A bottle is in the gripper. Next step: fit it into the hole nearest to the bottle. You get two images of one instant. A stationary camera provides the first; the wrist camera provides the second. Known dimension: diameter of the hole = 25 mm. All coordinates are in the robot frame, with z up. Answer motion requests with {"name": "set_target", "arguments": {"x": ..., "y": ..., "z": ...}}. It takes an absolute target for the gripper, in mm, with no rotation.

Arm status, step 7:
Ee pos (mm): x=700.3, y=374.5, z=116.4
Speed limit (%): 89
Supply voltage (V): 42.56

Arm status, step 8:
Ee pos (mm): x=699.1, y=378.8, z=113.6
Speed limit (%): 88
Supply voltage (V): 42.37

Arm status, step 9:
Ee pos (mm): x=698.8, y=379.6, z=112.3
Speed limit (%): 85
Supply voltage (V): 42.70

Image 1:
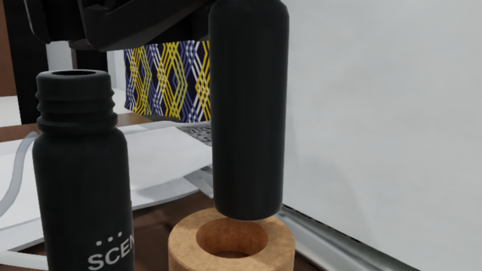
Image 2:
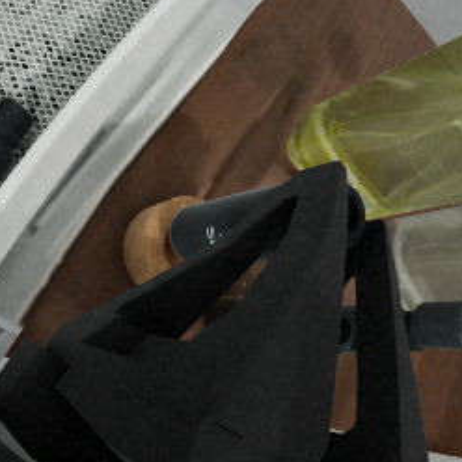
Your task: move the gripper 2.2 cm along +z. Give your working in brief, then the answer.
Now at x=698.8, y=379.6, z=112.3
Move by x=0.0, y=0.0, z=22.0
x: 698.8 + 0.0 = 698.8
y: 379.6 + 0.0 = 379.6
z: 112.3 + 22.0 = 134.3
So: {"name": "set_target", "arguments": {"x": 698.8, "y": 379.6, "z": 134.3}}

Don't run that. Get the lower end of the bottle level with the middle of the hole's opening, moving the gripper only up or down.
{"name": "set_target", "arguments": {"x": 698.8, "y": 379.6, "z": 101.8}}

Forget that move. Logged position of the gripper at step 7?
x=700.3, y=374.5, z=116.4
